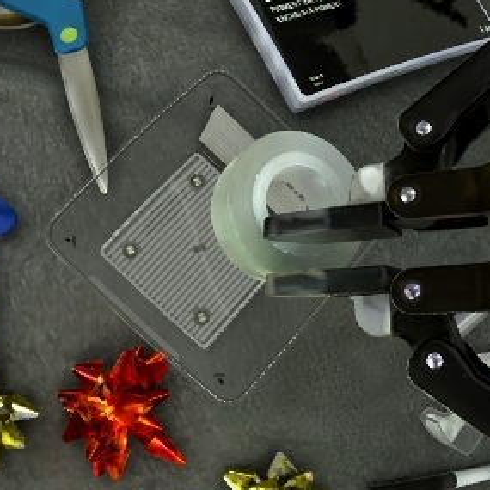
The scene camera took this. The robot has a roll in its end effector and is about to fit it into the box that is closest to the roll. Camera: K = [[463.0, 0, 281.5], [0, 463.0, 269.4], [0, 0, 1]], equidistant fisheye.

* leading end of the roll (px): [278, 214]
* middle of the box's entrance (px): [222, 228]
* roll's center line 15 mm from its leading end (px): [296, 206]
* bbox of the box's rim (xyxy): [42, 66, 382, 407]
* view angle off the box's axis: 12 degrees
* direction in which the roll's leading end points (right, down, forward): [-0.42, 0.08, 0.90]
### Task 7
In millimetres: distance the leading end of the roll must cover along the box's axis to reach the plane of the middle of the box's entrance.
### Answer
Hard to tell when looking along the axis: roughly 0 to 9 mm. A look from the side would help.
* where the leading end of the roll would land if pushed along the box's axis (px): [274, 216]
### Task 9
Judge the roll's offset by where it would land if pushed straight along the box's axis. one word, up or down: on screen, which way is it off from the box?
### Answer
up
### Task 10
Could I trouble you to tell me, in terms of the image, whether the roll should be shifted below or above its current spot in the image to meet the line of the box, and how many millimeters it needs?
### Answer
Below, 6 mm
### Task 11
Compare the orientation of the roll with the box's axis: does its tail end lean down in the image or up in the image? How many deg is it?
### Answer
up, 2 degrees
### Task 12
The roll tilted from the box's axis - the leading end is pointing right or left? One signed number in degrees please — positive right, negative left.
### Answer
-8
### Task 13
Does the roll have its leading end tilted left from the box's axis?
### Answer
yes
